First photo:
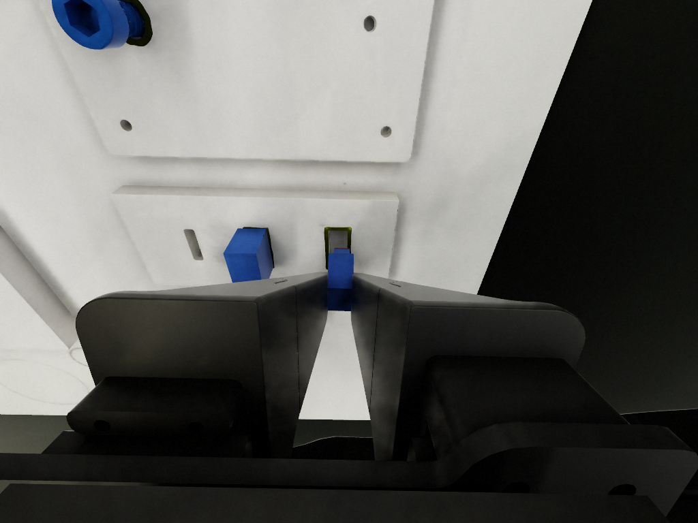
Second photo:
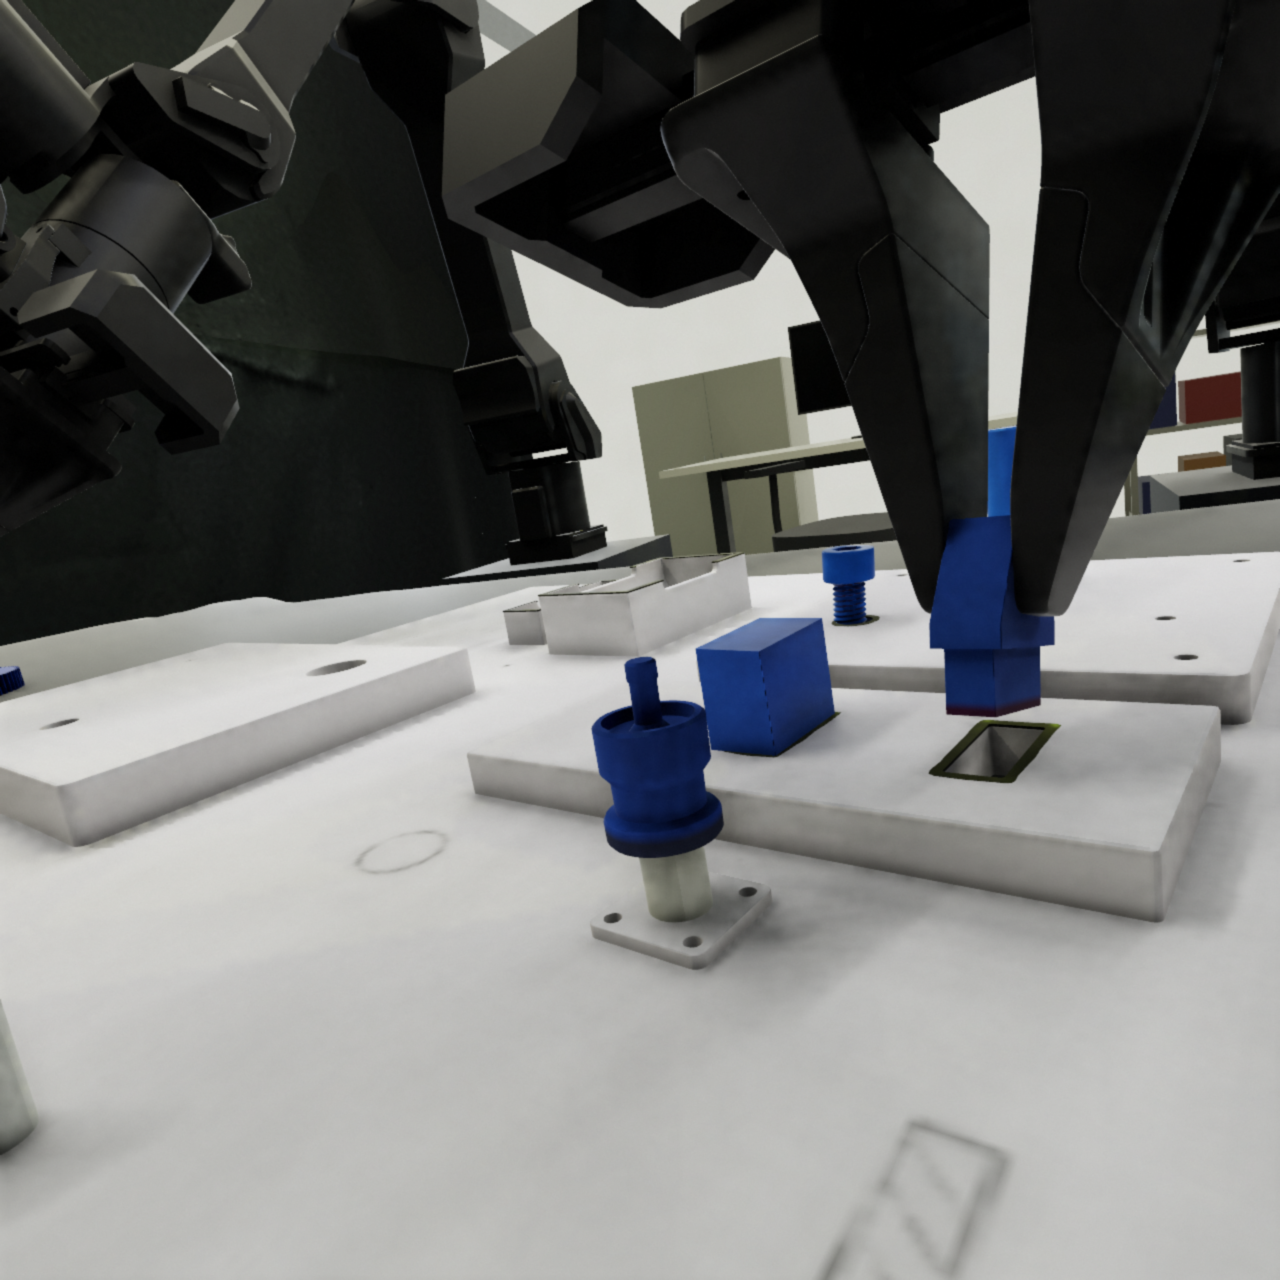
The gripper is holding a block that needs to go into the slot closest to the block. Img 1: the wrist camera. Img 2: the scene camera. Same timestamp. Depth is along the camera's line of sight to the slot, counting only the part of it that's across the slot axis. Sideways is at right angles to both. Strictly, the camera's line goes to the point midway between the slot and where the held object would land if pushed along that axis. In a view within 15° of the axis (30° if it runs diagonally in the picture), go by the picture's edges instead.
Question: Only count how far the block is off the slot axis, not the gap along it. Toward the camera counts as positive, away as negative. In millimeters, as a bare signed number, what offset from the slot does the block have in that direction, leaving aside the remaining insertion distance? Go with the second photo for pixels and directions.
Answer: 4.5

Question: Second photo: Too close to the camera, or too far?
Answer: Too close.

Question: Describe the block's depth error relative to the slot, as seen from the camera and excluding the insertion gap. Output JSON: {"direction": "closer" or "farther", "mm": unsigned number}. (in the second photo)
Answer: {"direction": "closer", "mm": 4.5}

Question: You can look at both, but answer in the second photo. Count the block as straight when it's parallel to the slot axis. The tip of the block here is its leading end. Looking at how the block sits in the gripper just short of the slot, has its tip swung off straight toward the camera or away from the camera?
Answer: Its tip has swung 12° toward the camera.

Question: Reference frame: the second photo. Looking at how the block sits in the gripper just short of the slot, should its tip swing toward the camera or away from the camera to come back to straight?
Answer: Its tip should swing 12° away from the camera.

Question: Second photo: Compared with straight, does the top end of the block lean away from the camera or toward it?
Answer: away

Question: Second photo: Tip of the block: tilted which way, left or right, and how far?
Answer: 4° to the left

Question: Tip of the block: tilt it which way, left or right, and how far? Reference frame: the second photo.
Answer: 4° to the right

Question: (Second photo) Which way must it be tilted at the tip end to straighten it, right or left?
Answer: right
